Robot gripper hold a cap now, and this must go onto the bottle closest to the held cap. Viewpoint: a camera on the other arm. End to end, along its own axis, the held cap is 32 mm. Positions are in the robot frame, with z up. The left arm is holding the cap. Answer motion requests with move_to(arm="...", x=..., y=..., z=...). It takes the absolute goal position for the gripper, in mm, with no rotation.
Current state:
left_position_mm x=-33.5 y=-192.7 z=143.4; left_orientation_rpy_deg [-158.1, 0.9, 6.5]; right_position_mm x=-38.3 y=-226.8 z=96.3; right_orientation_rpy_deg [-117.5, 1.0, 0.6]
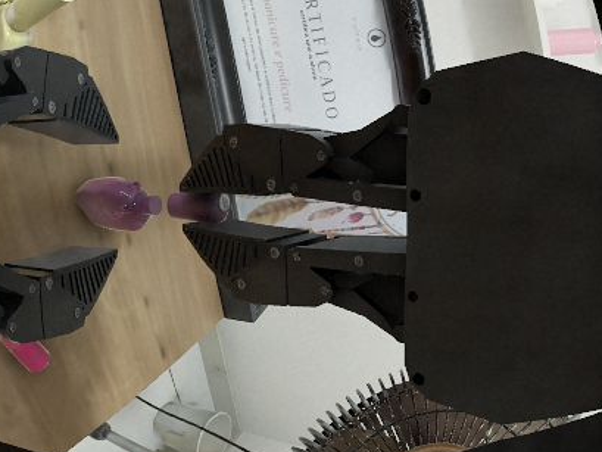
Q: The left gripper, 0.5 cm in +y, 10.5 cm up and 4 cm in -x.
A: move_to(arm="left", x=-73.5, y=-187.7, z=248.4)

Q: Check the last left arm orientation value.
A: [-158.1, 0.9, 6.5]
